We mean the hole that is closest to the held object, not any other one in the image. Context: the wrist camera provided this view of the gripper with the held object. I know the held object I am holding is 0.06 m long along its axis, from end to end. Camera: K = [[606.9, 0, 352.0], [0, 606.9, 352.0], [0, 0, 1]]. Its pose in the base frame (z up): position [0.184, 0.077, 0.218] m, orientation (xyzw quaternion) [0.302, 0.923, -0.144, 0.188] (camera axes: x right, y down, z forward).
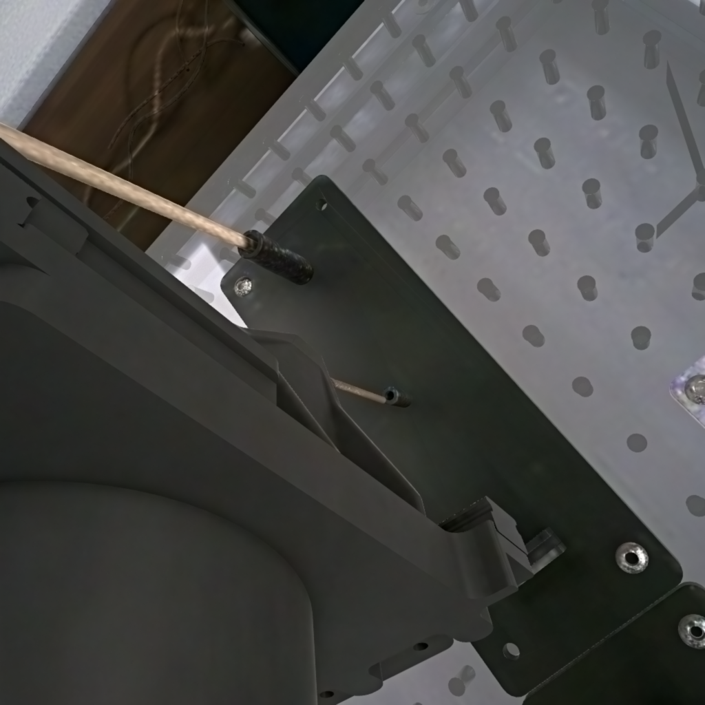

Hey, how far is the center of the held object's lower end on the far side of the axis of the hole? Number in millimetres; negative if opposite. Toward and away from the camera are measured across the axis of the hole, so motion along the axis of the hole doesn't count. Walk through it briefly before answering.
Leading end at (383,400), hole at (389,395)
Gap along the axis ≈ 5.4 mm
Pushed straight in, it lands at (389,401)
Its miss has a component of 1.1 px to the near side
Scale that way ≈ 2.62 px/mm
Offset = 1.1 / 2.62 = 0.4 mm
So: -0.4

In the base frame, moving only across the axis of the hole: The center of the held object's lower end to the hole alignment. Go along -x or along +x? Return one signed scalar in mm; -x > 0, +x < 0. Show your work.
Move toward the bottom of the picture ≈ -2.1 mm, along [0.74, 0.67, 0.00]
Move to the far side ≈ 0.4 mm, along [0.67, -0.74, 0.00]
x: -2.1 × 0.74 + 0.4 × 0.67 = -1.3 mm
So: 1.3

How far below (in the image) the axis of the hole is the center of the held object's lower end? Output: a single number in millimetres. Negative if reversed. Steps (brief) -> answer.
Leading end at (383,400), hole at (389,395)
Gap along the axis ≈ 5.4 mm
Pushed straight in, it lands at (389,401)
Its miss has a component of 6.0 px toward the bottom of the picture
Scale that way ≈ 2.84 px/mm
Offset = 6.0 / 2.84 = 2.1 mm
So: 2.1

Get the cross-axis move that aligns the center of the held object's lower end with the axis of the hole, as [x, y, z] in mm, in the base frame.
[-1.3, -1.7, 0.0]

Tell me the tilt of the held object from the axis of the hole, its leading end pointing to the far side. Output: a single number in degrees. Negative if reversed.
-7

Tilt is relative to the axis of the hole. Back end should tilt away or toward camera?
toward

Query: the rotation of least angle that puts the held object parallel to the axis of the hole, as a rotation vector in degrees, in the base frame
[-8, -2, 0]

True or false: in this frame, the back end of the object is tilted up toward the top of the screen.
True

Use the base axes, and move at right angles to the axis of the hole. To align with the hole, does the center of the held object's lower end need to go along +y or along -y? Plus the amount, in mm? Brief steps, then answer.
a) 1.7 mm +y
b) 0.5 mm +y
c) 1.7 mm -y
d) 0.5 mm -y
Move toward the bottom of the picture ≈ -2.1 mm, along [0.74, 0.67, 0.00]
Move to the far side ≈ 0.4 mm, along [0.67, -0.74, 0.00]
y: -2.1 × 0.67 + 0.4 × -0.74 = -1.7 mm
So: c

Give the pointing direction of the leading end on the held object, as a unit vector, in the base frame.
[-0.04, 0.14, -0.99]

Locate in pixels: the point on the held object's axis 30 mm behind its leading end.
(335,383)

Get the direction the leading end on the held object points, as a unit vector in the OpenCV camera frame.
[0.52, 0.24, 0.82]

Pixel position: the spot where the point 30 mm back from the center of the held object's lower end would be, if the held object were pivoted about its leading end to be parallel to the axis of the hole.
(344,392)

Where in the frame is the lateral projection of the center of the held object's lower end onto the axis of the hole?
(383,394)
